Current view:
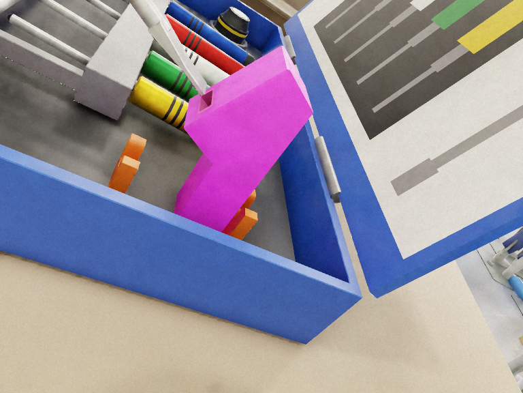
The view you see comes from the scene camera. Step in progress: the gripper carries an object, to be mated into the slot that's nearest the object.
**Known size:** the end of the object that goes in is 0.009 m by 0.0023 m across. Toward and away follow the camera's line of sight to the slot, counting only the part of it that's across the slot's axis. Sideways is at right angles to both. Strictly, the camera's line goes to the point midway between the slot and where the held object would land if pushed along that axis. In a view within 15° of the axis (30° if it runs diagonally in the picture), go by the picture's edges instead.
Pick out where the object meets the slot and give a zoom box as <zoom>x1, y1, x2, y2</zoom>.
<zoom>110, 20, 230, 140</zoom>
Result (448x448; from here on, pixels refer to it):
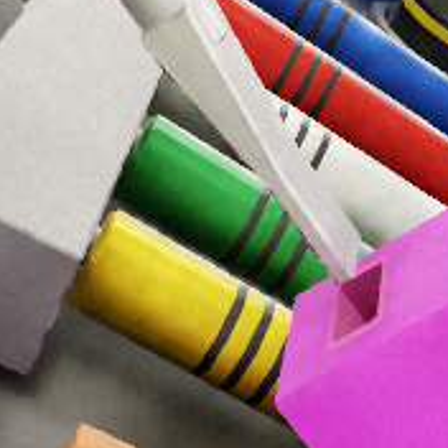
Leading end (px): (351, 263)
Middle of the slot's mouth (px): (358, 301)
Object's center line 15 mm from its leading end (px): (251, 122)
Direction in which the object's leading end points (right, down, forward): [0.50, 0.67, 0.56]
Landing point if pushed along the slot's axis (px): (365, 284)
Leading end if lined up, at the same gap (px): (342, 280)
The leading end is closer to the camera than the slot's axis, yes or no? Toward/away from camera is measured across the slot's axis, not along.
No
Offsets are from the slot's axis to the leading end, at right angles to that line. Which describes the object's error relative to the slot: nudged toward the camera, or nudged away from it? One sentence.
It's nudged away from the camera.
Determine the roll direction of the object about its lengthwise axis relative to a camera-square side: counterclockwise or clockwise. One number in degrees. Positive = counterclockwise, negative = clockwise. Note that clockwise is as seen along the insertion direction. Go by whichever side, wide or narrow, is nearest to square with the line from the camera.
-17.3
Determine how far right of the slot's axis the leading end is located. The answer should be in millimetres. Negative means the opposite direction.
2
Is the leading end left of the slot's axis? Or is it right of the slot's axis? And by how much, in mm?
2 mm right
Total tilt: 0.9 degrees
